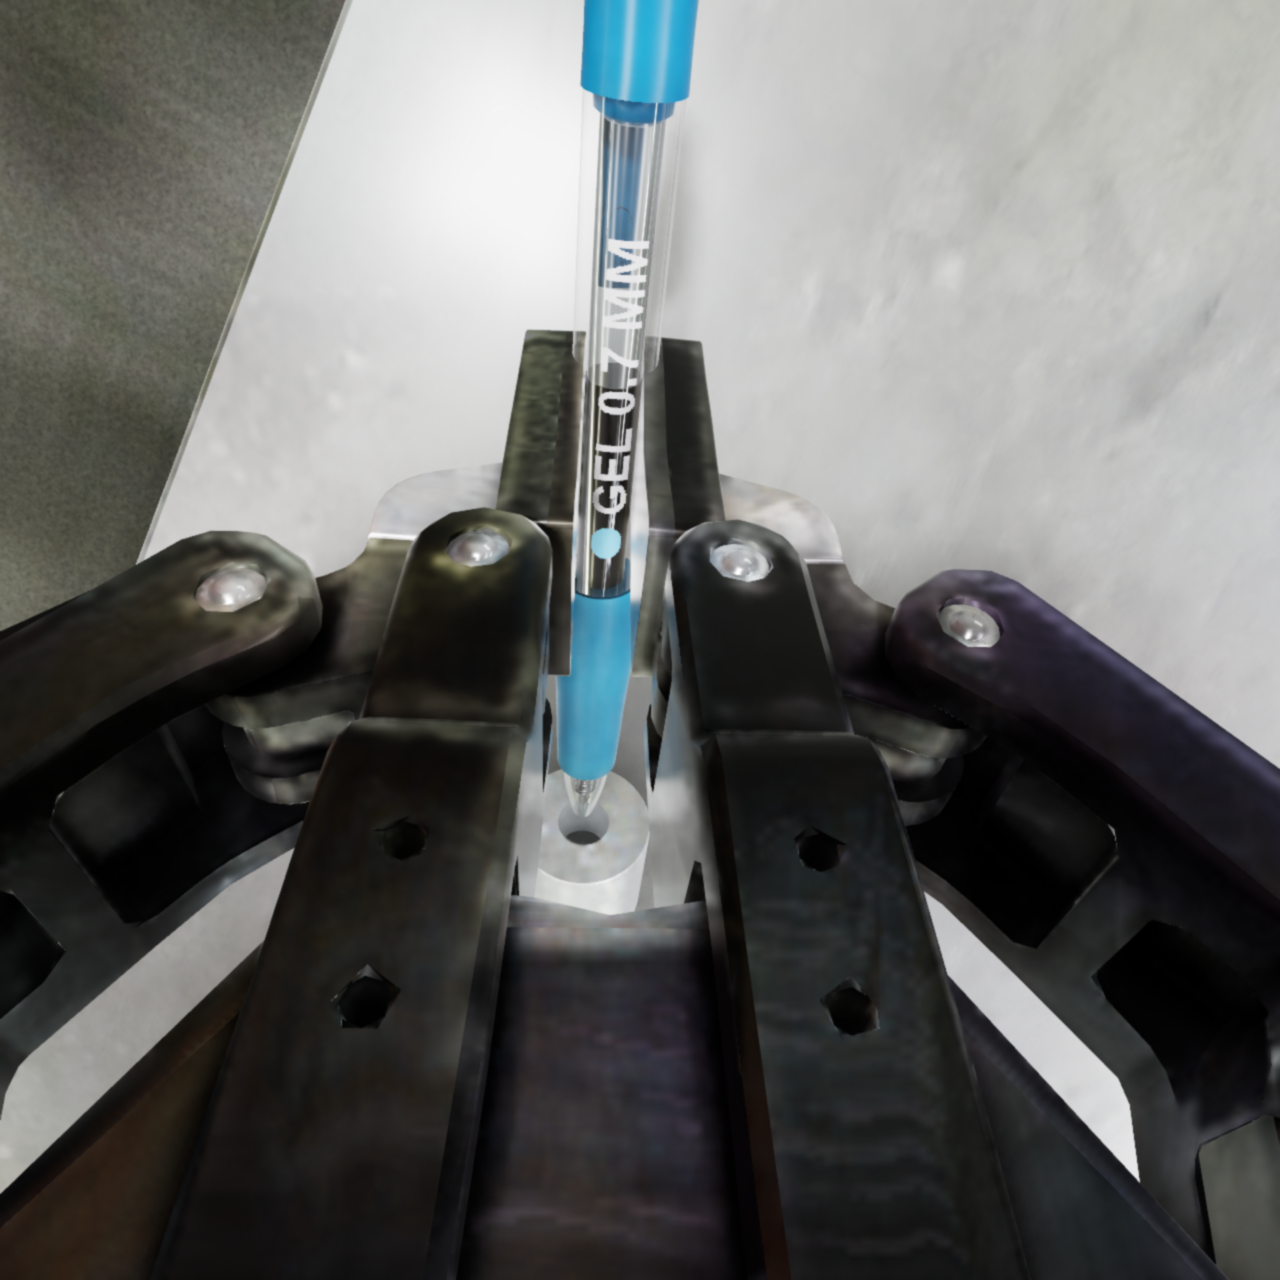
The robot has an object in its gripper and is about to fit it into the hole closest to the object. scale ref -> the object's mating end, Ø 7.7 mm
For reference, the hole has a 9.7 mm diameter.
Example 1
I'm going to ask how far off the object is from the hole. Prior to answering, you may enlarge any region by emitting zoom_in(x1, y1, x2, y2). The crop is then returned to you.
zoom_in(490, 630, 730, 870)
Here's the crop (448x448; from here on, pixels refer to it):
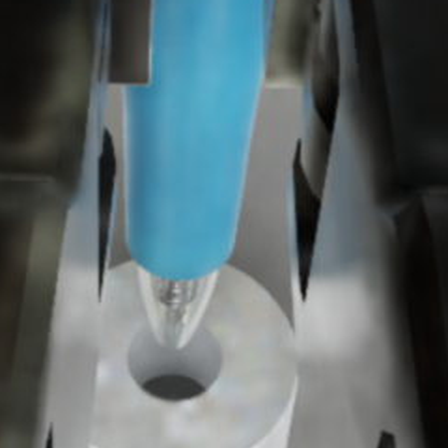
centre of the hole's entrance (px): (174, 357)
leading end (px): (173, 334)
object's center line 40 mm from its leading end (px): (194, 33)
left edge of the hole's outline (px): (127, 355)
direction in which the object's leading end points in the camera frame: [-0.09, 0.73, 0.68]
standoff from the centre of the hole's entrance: 9.1 mm
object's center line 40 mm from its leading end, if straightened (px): (187, 76)
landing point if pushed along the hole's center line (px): (170, 380)

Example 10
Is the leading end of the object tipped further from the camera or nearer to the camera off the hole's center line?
nearer

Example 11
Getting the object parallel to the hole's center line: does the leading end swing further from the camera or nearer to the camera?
further

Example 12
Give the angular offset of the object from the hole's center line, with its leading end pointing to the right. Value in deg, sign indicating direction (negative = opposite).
-0.5

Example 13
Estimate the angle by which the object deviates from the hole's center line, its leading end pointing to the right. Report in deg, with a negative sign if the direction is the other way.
-0.5

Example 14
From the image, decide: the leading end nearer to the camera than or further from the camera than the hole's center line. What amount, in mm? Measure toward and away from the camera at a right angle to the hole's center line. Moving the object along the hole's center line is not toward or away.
nearer, 2.5 mm

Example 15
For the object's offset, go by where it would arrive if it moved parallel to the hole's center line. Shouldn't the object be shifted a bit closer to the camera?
No
